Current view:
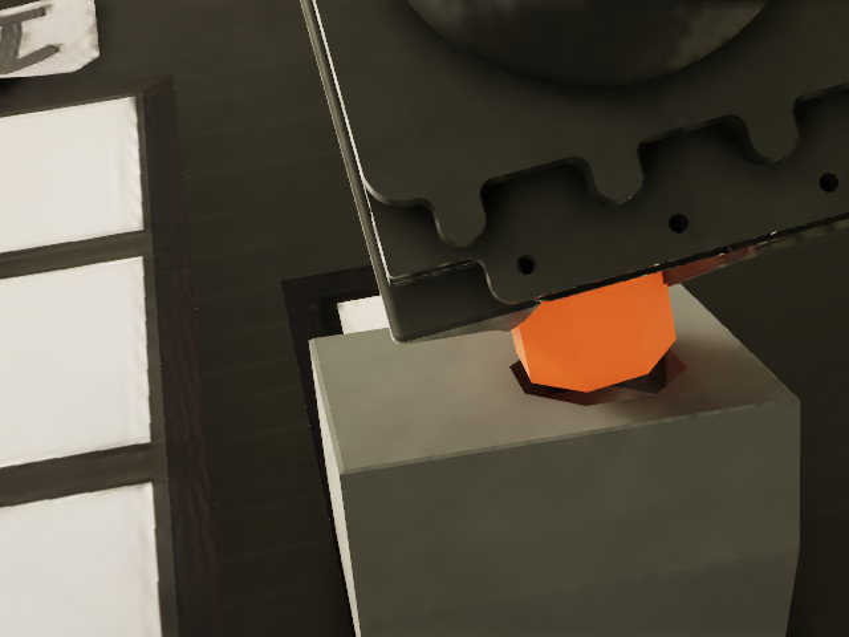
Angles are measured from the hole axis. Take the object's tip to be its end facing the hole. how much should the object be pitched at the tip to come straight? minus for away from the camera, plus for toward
+8°
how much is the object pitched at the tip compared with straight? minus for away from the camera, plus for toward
-8°
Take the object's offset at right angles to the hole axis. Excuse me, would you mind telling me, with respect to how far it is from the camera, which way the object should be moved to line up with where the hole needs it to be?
Nearer the camera
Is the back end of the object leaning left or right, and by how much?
Left, 7°
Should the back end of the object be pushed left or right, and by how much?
Right, 7°
